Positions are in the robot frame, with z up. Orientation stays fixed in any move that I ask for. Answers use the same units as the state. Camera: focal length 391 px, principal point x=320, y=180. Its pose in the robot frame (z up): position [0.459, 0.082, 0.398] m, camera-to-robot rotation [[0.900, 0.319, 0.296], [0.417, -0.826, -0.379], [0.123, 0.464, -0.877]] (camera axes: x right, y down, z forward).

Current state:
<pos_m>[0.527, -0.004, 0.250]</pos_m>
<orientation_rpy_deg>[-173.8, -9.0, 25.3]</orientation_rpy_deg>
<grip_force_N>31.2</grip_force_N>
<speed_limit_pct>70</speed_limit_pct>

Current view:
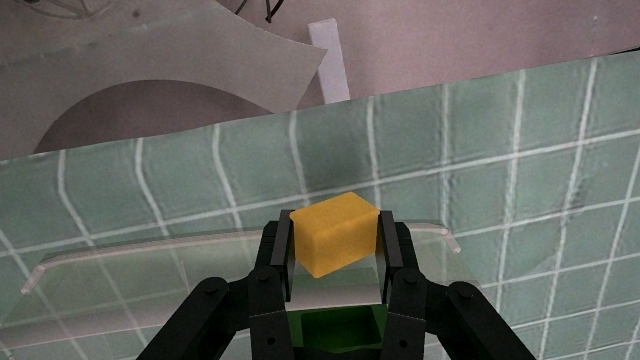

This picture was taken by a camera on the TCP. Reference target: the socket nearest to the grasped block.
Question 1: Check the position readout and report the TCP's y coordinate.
-0.004 m
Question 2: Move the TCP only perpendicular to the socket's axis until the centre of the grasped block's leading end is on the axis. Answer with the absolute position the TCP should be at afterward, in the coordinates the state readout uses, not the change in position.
[0.527, -0.004, 0.263]
